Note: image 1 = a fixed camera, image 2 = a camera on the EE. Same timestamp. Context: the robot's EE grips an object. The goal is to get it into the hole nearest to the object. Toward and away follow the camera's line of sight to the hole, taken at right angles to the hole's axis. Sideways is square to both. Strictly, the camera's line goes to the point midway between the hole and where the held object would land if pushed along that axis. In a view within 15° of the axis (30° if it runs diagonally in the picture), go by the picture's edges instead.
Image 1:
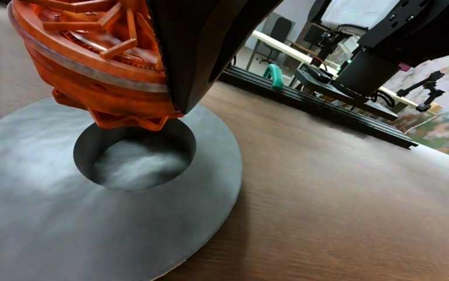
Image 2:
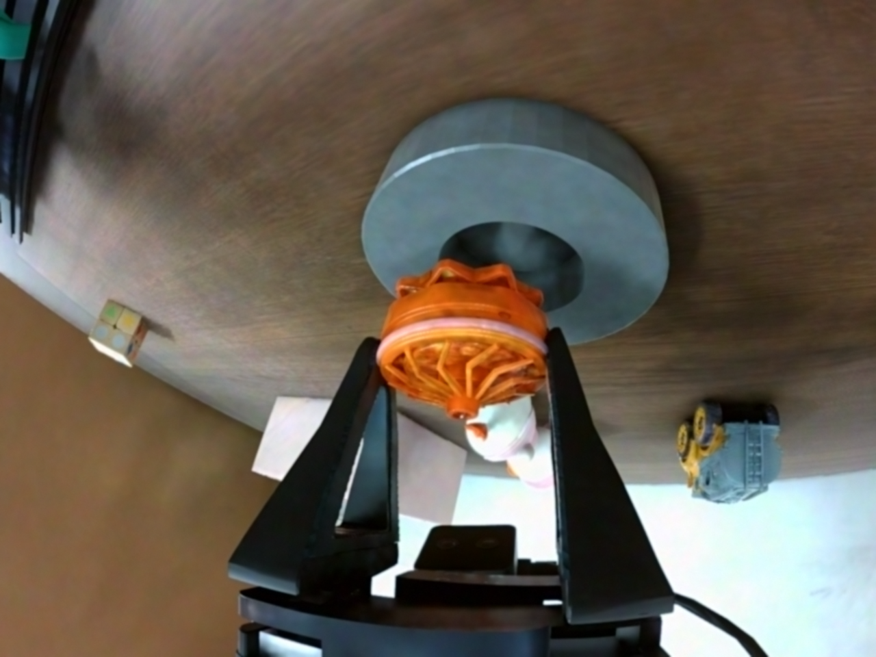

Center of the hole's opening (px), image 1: (145, 140)
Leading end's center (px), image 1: (133, 92)
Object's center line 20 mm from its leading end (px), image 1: (134, 47)
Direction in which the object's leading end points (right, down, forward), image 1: [-0.45, 0.61, 0.66]
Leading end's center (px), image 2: (467, 308)
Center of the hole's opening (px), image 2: (511, 274)
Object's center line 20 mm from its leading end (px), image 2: (464, 364)
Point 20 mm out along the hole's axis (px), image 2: (503, 322)
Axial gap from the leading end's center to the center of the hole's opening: 19.7 mm
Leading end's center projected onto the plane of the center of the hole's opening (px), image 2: (477, 260)
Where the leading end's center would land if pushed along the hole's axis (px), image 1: (138, 124)
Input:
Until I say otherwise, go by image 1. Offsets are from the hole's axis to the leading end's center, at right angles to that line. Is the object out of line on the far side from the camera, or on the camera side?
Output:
On the far side from the camera, 13.0 mm.
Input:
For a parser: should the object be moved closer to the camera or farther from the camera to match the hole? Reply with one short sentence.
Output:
It should be moved closer to the camera.
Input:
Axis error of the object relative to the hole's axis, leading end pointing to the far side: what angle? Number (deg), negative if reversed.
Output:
6
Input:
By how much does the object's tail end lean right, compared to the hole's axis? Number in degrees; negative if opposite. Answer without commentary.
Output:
6
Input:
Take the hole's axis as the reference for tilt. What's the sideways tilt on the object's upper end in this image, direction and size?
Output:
Right, 6°
